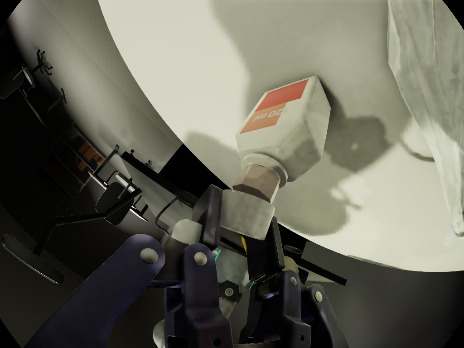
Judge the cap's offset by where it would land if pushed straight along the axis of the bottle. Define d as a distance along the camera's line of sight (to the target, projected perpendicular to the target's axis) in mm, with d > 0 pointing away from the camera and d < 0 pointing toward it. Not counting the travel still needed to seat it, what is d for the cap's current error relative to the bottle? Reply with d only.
-3

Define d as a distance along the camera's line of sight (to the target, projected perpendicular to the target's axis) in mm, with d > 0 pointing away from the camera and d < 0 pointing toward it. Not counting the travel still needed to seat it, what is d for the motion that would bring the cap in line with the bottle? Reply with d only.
3

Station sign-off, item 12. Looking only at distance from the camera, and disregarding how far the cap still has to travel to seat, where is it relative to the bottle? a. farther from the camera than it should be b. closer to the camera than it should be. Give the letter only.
b

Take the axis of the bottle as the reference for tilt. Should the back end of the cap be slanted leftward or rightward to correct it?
It should be slanted leftward.

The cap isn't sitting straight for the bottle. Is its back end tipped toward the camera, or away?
Away

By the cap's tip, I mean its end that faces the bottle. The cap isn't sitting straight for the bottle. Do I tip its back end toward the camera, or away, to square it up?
Toward

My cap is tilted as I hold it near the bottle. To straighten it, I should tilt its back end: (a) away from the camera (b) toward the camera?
b
